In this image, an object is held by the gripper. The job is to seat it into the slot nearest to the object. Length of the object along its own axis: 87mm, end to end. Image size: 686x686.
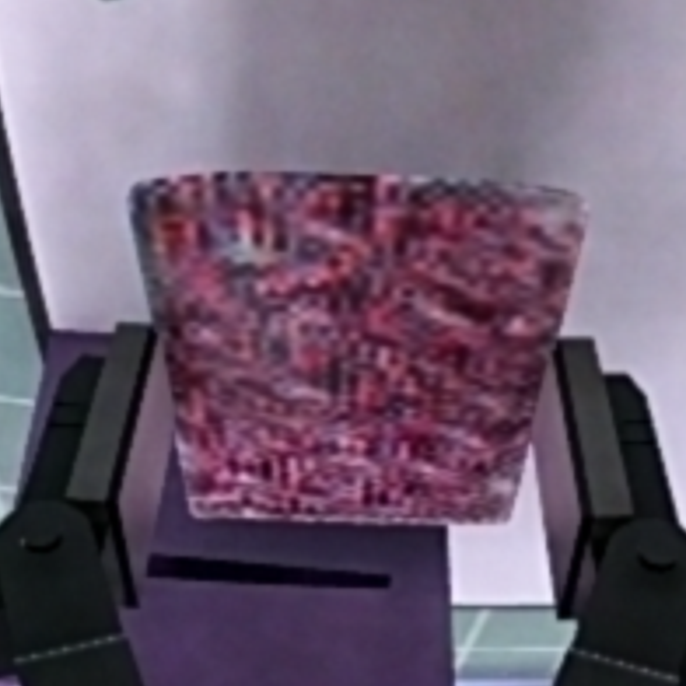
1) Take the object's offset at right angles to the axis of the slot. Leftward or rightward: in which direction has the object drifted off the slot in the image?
Rightward
